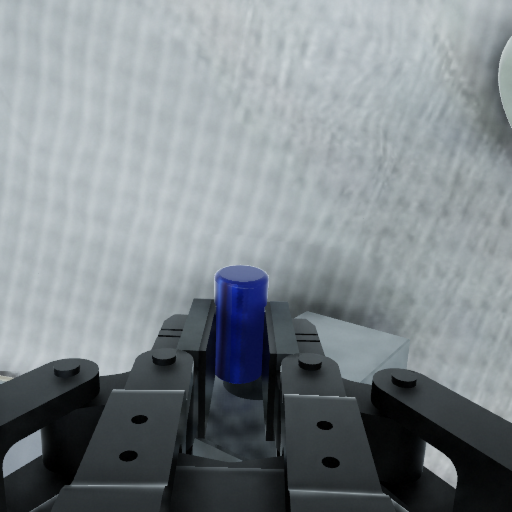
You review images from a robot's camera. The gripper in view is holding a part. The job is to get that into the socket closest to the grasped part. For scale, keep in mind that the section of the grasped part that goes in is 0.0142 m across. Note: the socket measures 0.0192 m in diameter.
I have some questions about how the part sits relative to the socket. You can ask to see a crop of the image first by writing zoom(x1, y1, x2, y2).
zoom(130, 220, 330, 420)
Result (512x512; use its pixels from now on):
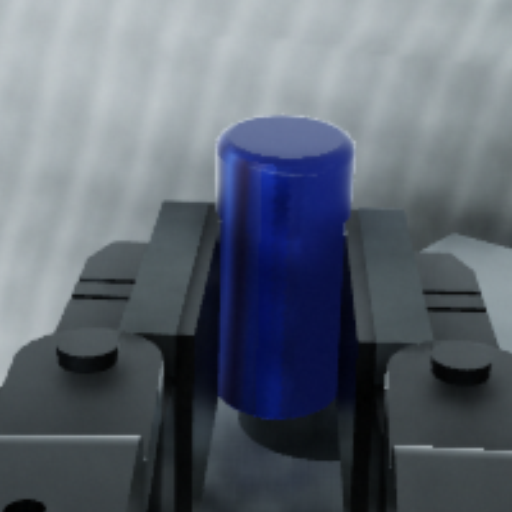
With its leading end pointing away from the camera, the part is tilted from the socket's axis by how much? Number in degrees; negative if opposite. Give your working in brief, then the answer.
Leading end at [277, 385]
30 mm back along its center line: [286, 138]
If it were straight, that would be at [286, 130]
The difference has a component of 6.5 px toward the camera
At about 2.78 px/mm, that's 6.5 / 2.78 = 2.3 mm
Its rear end leans asin(2.3 / 30) = 4° that way, so its leading end points away from the camera
Final answer: 4
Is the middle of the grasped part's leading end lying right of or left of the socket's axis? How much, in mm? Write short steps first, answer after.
Leading end at [277, 385], socket at [322, 417]
Gap along the axis ≈ 4.5 mm
Pushed straight in, it lands at [275, 420]
Its miss has a component of 46.9 px left
Scale that way ≈ 8.78 px/mm
Offset = 46.9 / 8.78 = 5.3 mm
Final answer: Left, 5.3 mm
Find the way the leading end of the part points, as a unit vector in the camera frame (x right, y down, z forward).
[-0.04, 0.94, 0.34]
